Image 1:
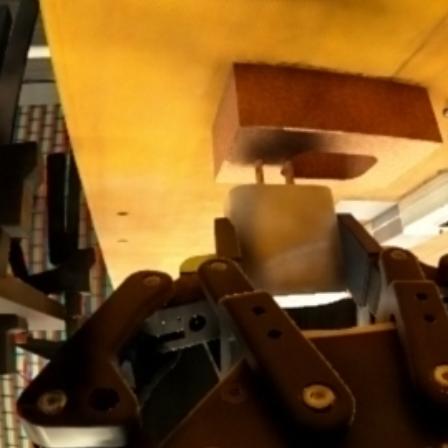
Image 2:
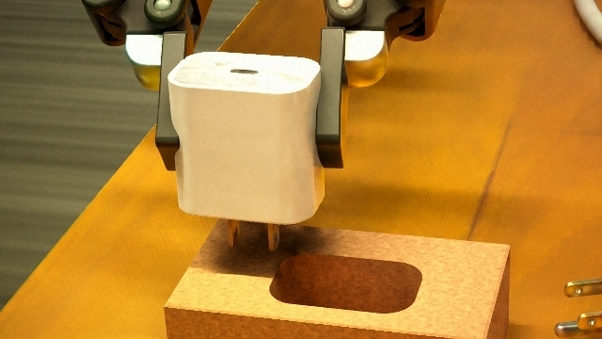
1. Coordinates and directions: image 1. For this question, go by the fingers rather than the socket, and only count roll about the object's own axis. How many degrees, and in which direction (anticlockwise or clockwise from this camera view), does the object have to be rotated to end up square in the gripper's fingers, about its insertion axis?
10°, anticlockwise

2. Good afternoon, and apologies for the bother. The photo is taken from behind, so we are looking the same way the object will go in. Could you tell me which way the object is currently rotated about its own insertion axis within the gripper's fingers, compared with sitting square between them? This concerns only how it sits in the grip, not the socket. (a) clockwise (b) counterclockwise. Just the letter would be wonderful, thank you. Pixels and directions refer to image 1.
a

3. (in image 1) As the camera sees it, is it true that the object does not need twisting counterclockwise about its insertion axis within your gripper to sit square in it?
No

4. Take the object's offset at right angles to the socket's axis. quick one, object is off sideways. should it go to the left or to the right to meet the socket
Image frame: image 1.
to the right

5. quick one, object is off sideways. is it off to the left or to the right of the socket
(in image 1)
to the left

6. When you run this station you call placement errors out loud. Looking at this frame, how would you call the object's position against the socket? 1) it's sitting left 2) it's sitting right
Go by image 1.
1

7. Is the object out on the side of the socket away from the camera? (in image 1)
No
